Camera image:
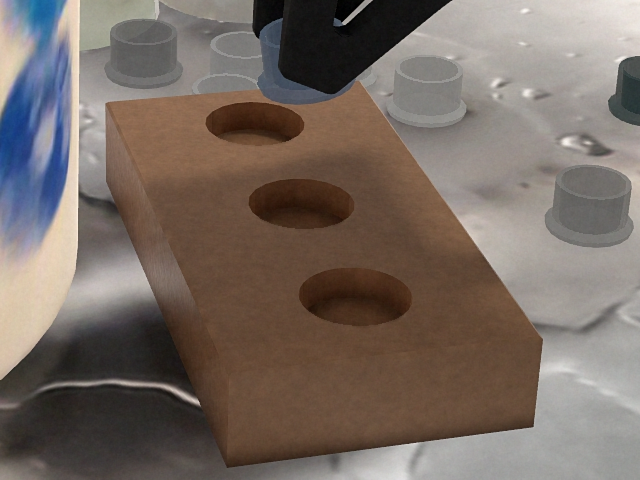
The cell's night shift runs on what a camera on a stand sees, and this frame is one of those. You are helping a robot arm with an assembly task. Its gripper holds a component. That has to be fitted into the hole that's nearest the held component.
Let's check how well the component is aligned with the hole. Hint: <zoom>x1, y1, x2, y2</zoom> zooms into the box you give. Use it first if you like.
<zoom>130, 0, 430, 300</zoom>
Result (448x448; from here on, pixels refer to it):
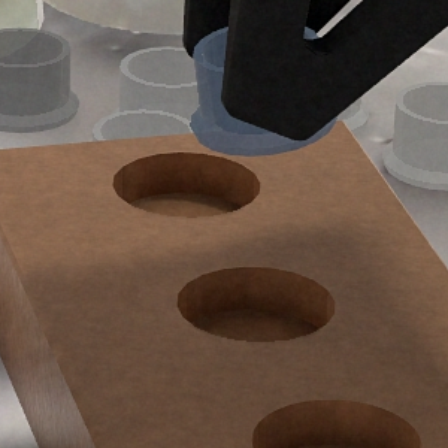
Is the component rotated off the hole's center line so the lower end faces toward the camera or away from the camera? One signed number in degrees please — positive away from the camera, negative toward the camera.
1
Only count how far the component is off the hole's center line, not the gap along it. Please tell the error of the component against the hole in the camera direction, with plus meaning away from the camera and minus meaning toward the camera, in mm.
+1.7 mm
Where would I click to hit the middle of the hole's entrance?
(256, 303)
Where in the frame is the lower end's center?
(265, 124)
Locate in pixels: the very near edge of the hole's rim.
(254, 342)
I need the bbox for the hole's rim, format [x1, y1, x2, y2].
[177, 267, 334, 341]
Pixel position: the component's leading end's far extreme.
(266, 92)
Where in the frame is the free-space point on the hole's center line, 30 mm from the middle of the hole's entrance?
(263, 130)
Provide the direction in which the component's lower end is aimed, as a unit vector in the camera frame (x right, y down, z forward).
[0.10, 0.86, 0.50]
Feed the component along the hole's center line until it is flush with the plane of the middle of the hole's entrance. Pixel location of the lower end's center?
(257, 298)
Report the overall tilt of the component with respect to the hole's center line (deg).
8°
